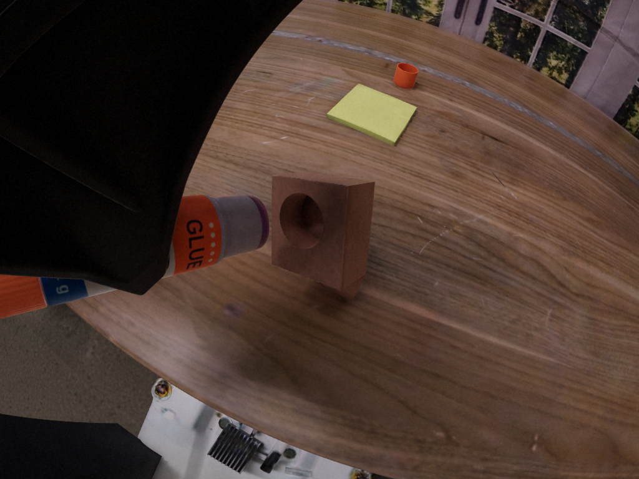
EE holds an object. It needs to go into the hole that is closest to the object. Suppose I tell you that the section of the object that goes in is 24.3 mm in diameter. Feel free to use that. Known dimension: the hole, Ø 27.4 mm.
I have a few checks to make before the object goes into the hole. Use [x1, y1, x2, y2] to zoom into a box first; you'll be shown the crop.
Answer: [120, 90, 350, 320]
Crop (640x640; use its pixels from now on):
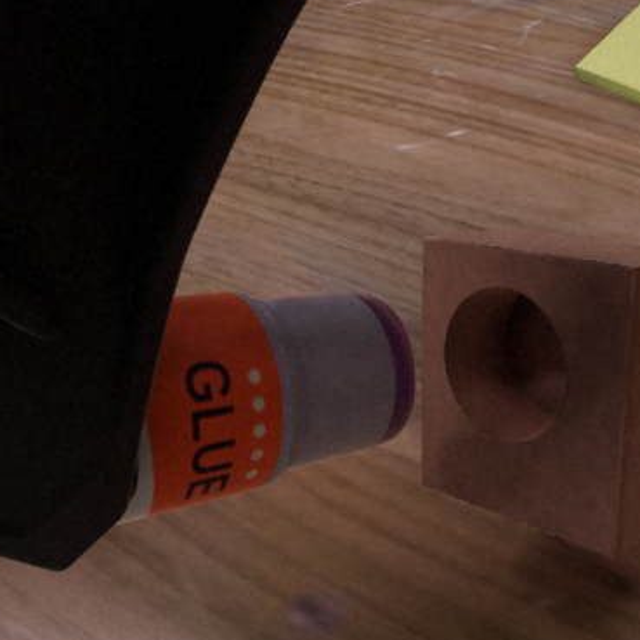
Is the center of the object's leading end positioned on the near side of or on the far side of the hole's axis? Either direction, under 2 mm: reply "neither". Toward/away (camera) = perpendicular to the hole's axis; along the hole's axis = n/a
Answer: Far side
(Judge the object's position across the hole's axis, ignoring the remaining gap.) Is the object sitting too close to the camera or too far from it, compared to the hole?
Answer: Too far
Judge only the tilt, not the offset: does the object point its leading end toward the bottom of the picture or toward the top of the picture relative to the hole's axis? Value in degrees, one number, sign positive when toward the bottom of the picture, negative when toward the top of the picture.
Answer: 4
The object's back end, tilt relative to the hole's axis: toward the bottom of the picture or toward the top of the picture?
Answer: Up
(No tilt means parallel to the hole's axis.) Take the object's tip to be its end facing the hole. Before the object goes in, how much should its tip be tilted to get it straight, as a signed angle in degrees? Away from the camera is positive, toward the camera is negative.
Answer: +2°
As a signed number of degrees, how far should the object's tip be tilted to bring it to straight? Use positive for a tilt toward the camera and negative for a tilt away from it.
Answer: -2°
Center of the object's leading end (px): [375, 366]
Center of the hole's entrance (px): [501, 365]
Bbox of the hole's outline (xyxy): [444, 286, 565, 442]
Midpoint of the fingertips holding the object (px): [49, 441]
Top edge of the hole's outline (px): [481, 288]
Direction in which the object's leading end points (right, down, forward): [0.64, -0.16, 0.75]
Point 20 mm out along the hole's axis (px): [419, 389]
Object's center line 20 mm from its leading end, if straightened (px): [269, 394]
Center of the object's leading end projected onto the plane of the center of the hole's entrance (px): [479, 340]
